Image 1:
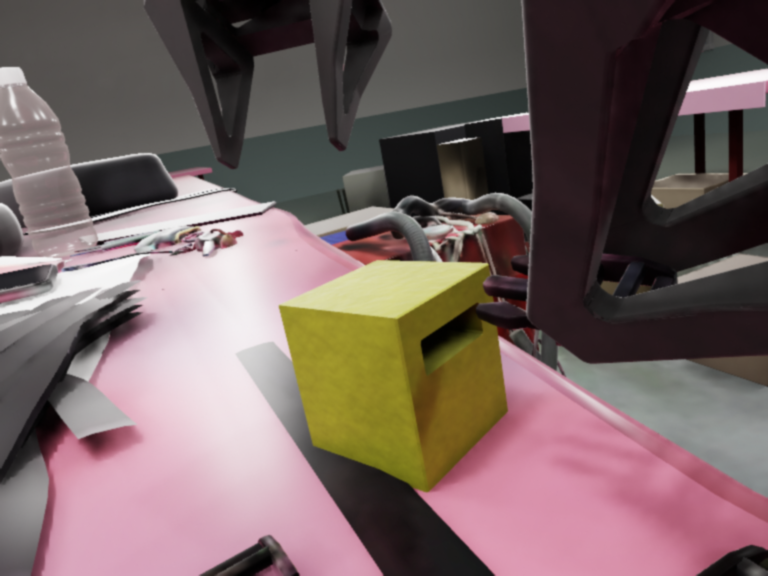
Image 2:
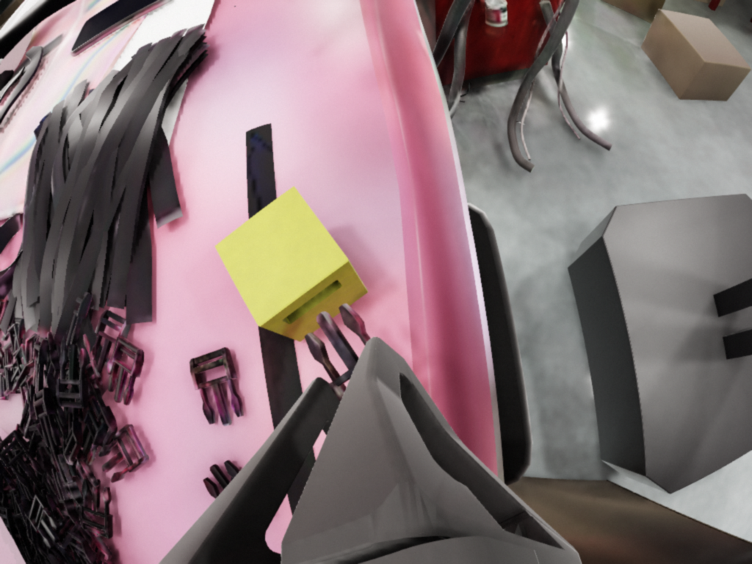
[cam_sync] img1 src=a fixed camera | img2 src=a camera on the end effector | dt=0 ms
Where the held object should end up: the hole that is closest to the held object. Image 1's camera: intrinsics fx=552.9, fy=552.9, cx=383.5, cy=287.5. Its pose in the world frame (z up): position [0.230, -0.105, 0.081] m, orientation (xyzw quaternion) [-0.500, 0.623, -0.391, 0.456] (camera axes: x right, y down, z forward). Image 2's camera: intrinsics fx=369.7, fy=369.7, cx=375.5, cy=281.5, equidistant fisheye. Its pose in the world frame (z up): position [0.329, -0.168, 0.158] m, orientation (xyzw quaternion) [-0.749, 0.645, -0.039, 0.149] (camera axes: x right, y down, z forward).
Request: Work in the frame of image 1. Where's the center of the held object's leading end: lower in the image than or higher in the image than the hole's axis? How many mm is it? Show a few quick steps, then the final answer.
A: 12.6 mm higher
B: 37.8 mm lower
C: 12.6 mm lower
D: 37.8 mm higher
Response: Leading end at (487, 284), hole at (454, 337)
Gap along the axis ≈ 9.7 mm
Pushed straight in, it lands at (450, 282)
Its miss has a component of 53.6 px up in the image
Scale that way ≈ 4.27 px/mm
Offset = 53.6 / 4.27 = 12.6 mm
Answer: A

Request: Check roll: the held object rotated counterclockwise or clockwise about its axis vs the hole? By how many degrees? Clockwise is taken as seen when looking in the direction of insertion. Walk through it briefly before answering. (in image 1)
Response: Across its leading end, its midline runs from (485, 278) to (488, 290)
Matched to the hole, that would run from (486, 277) to (487, 292)
So it's rolled about 21° counterclockwise
Answer: 21° counterclockwise

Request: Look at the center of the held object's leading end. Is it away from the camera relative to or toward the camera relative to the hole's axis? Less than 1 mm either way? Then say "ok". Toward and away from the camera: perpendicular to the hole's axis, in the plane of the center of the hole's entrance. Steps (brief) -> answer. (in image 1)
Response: Image 1: leading end at (487, 284), hole at (454, 337)
Image 2: leading end at (320, 314), hole at (312, 302)
Let g be the gap along the axis, d the offset away from image 1's camera, and s the offset downward in image 1
s ≈ -12.6 mm
In image 1 it looks 5.8 mm out along the axis: 0.84 g + 0.55 d + 0.03 s = 5.8
In image 2 it looks 0.2 mm across the axis (right is positive): 0.96 d - 0.29 s = 0.2
Solving: g = 9.7 mm, d = -3.6 mm
Answer: Toward

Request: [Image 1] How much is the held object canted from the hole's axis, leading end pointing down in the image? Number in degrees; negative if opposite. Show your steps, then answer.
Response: Leading end at (487, 284)
10 mm back along its center line: (528, 290)
If it were straight, that would be at (528, 287)
The difference has a component of 3.4 px down in the image
At about 4.78 px/mm, that's 3.4 / 4.78 = 0.7 mm
Its back end leans asin(0.7 / 10) = 4° that way, so its leading end points up in the image
Answer: -4
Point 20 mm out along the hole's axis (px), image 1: (532, 347)
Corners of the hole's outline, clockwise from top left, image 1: (420, 341), (478, 301), (483, 333), (426, 376)
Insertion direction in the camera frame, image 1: [-0.75, -0.05, 0.65]
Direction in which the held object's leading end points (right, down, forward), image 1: [-0.75, -0.12, 0.65]
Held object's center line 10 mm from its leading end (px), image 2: (337, 339)
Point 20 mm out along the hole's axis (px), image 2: (342, 346)
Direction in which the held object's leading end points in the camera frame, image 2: [-0.56, -0.79, 0.24]
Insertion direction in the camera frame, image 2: [-0.58, -0.76, 0.30]
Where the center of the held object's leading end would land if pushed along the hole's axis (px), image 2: (305, 291)

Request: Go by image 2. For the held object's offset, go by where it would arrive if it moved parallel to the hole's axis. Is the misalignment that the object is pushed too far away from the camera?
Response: No

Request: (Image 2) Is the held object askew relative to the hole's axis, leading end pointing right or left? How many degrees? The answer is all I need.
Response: 1° right

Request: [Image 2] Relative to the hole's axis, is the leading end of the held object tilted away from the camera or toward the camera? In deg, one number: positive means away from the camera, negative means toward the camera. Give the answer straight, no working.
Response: -4

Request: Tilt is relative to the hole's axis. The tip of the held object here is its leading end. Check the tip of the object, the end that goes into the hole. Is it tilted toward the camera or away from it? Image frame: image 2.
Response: Toward the camera
